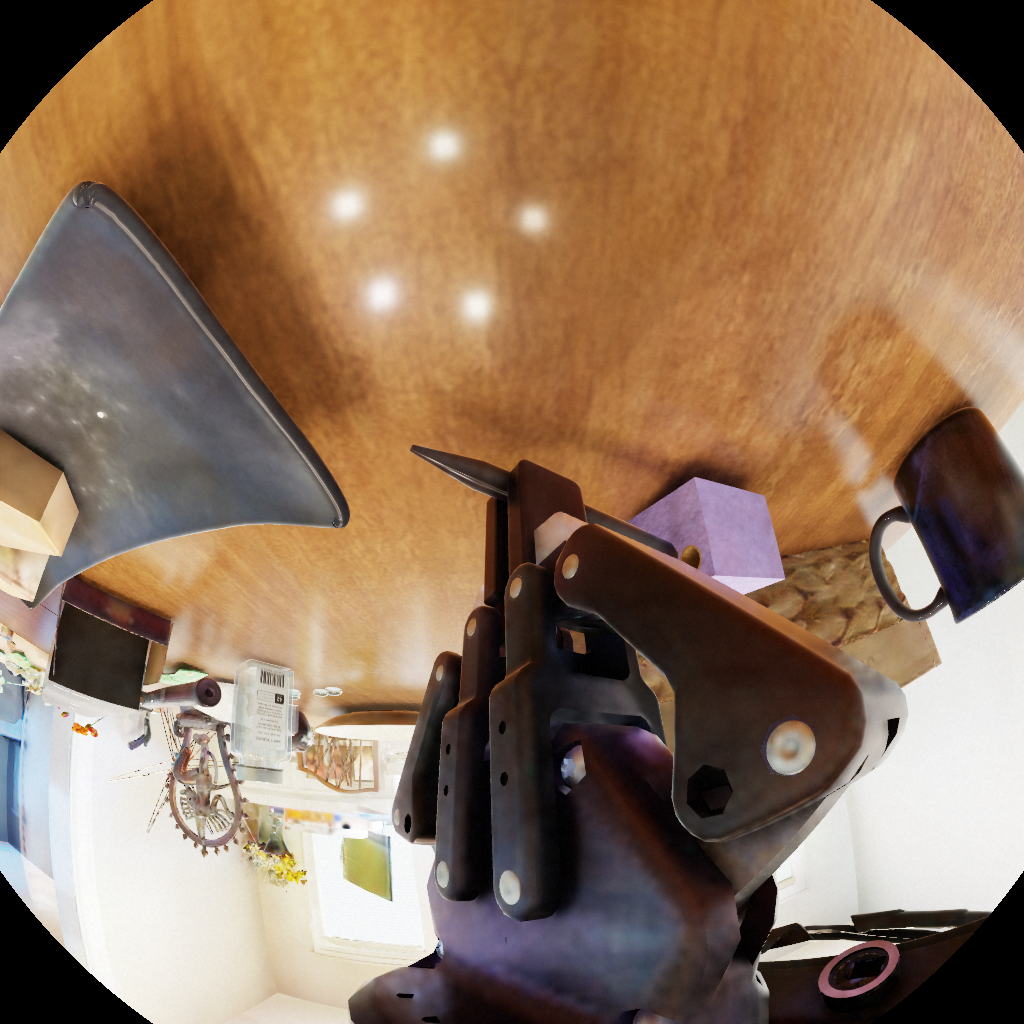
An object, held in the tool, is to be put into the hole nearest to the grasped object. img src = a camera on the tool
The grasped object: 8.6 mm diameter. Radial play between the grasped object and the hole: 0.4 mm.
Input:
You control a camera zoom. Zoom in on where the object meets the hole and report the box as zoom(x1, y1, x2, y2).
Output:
zoom(610, 490, 750, 630)
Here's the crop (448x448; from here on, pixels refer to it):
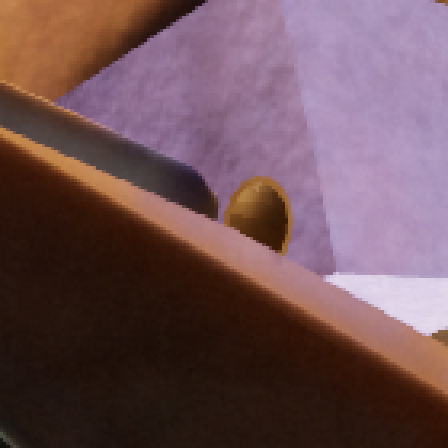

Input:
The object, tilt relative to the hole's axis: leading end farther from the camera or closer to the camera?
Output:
Farther

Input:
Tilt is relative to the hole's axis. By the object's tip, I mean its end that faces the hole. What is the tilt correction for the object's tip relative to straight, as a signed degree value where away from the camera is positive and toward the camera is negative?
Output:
-3.3°

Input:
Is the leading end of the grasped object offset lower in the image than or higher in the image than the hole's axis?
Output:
Higher

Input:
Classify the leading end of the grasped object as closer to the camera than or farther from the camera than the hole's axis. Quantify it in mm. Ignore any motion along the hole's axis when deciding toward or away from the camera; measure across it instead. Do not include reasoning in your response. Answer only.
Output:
6.9 mm farther

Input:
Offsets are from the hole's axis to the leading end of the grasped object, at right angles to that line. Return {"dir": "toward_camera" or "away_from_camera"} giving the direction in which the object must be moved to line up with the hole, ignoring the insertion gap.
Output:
{"dir": "toward_camera"}

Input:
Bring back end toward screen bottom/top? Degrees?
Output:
Toward screen bottom, 12.0°

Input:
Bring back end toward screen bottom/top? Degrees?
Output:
Toward screen bottom, 12.0°

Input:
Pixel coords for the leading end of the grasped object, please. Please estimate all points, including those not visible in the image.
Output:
x=202, y=211

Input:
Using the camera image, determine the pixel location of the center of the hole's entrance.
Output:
x=257, y=225

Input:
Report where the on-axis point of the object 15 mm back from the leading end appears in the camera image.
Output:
x=115, y=174

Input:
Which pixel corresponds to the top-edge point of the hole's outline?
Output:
x=261, y=183

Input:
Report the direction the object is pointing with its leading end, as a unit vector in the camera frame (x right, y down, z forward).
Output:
[0.86, 0.33, 0.40]

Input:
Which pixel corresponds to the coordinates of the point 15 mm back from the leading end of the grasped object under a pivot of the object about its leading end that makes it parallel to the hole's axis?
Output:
x=105, y=202

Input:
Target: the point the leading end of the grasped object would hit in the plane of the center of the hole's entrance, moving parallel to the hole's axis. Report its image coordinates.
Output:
x=217, y=213

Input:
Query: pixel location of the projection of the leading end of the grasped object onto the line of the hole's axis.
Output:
x=242, y=224
